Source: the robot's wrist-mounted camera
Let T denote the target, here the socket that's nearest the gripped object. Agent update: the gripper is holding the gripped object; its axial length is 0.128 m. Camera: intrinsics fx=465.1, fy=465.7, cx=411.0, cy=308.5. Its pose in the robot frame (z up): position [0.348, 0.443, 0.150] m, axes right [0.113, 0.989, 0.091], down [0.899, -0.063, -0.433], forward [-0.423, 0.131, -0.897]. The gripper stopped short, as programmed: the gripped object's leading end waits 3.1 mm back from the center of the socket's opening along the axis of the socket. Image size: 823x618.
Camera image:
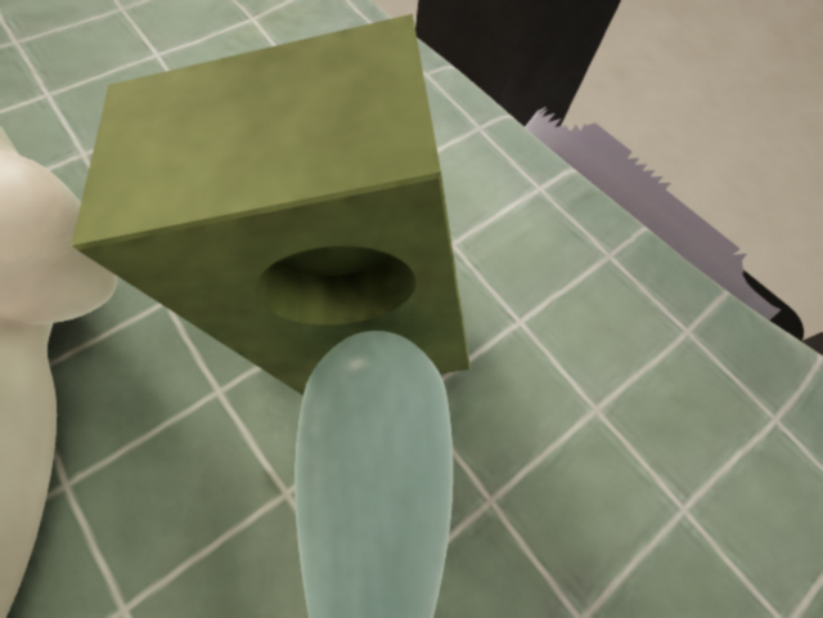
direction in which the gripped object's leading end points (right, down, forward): [0.00, -0.94, 0.34]
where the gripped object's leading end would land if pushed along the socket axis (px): (376, 320)
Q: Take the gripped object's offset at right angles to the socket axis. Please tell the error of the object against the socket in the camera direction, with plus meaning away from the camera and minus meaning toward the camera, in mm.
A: +15.1 mm
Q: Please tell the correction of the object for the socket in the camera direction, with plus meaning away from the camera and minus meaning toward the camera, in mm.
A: -15.1 mm
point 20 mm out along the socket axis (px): (341, 393)
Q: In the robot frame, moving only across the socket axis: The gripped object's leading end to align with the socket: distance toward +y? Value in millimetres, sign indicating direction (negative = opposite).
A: -8.0
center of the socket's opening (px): (336, 291)
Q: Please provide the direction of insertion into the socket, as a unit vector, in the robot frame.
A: [-1.00, 0.00, 0.00]
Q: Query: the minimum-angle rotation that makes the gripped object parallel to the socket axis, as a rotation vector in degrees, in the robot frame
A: [0, -6, 6]
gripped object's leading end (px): (377, 333)
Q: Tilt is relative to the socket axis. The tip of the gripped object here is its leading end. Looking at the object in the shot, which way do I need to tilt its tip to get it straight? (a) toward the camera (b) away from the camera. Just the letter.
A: b
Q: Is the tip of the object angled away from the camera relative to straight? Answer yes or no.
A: no
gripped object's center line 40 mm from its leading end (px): (371, 535)
